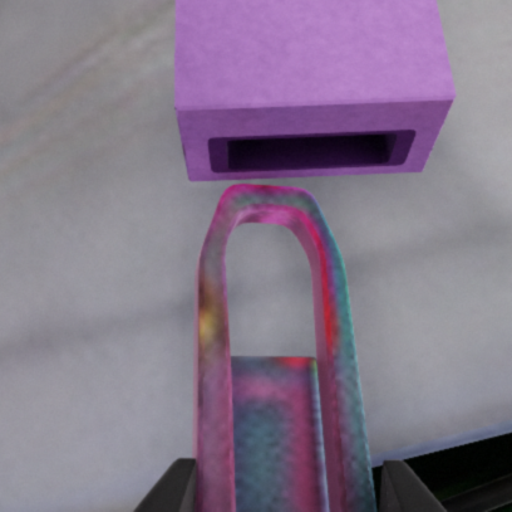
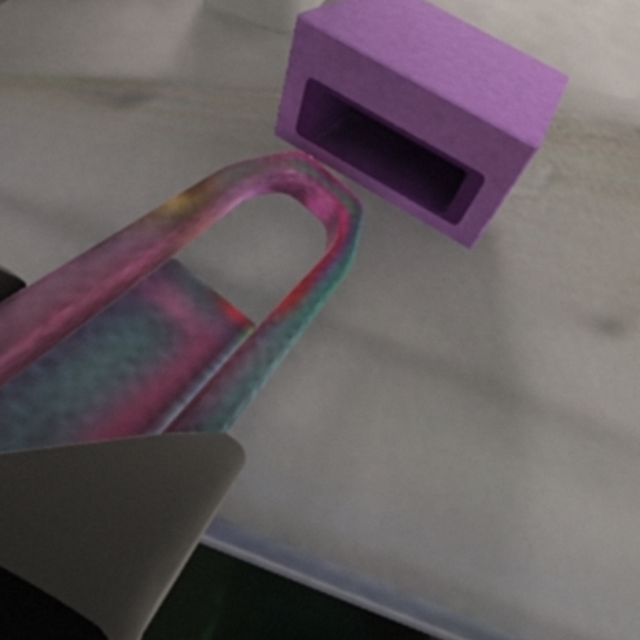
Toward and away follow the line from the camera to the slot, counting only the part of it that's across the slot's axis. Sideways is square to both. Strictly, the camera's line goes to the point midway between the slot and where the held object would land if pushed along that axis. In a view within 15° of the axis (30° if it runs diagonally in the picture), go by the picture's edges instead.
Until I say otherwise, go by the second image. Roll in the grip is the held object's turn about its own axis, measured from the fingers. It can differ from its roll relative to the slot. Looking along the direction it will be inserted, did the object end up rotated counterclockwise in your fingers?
No

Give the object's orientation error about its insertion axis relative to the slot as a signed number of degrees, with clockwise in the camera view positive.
13°

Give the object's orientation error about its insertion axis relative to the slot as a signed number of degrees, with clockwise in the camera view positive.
13°

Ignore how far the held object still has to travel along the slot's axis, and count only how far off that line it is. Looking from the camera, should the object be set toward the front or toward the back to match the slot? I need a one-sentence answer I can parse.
It should be set toward the front.

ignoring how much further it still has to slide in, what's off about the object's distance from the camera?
it's too far
